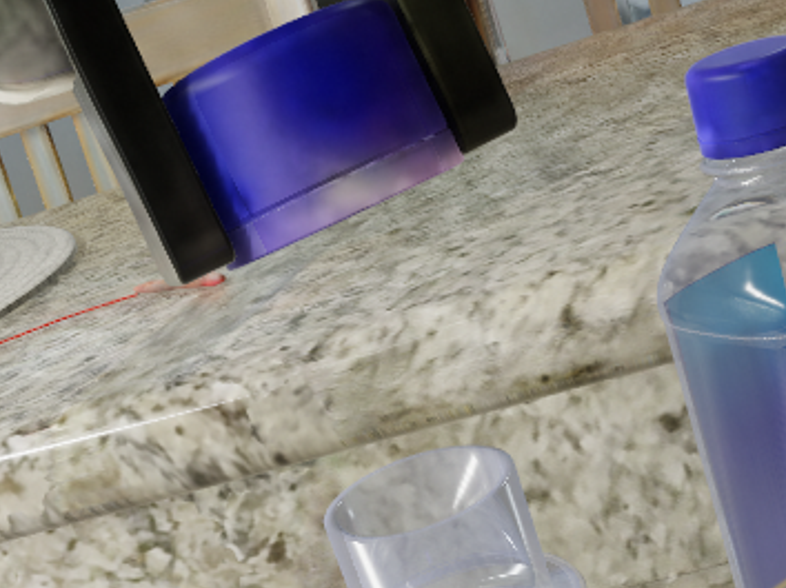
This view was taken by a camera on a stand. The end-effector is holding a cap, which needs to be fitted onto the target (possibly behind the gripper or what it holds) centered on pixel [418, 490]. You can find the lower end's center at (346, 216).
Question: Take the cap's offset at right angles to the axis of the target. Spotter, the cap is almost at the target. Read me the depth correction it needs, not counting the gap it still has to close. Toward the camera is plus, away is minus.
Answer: +2 mm
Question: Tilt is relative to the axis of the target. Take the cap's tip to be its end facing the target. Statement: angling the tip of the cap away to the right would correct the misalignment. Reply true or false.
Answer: false
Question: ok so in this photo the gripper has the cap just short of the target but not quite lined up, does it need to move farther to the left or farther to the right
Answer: farther to the left
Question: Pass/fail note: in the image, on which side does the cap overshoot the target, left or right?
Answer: Right
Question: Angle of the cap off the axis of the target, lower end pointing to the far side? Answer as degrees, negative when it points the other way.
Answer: -10.8
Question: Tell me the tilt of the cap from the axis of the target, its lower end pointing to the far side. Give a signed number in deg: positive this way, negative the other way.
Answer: -10.8
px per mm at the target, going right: 7.9
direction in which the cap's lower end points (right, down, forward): [0.42, 0.89, 0.18]
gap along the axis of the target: 36 mm
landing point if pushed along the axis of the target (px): (438, 478)
